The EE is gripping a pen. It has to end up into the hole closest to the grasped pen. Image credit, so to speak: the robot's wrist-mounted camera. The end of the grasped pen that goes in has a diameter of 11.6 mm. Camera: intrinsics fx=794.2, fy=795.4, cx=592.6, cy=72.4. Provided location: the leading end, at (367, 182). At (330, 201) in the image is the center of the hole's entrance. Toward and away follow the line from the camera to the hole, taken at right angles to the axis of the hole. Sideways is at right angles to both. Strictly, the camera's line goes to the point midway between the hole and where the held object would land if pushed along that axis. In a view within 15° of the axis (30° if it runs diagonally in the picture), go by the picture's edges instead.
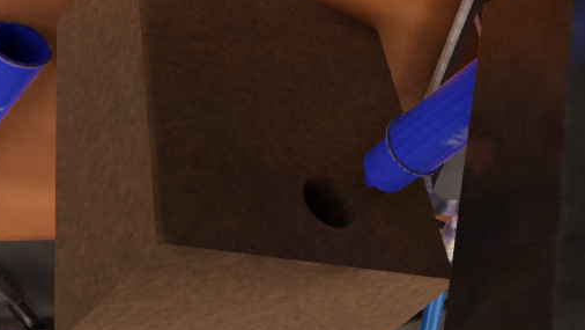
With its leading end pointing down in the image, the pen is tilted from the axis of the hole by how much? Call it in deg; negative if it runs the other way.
-3

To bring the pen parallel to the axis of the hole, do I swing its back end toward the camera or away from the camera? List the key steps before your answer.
If it were straight, the pen would be seen about 54° from end-on
It's seen about 39° from end-on
Its back end leans 54 - 39 = 15° toward the camera, so its leading end points away from the camera
Answer: away

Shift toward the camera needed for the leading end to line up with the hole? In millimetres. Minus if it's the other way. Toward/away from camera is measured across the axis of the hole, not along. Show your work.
Leading end at (367, 182), hole at (330, 201)
Gap along the axis ≈ 4.8 mm
Pushed straight in, it lands at (355, 194)
Its miss has a component of 23.1 px away from the camera
Scale that way ≈ 2.76 px/mm
Offset = 23.1 / 2.76 = 8.4 mm
Answer: 8.4
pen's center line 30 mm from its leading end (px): (441, 127)
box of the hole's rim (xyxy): [302, 175, 356, 228]
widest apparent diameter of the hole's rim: 62 px
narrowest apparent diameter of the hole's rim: 40 px
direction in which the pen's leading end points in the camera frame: [-0.69, 0.47, 0.55]
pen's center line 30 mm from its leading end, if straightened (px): (452, 106)
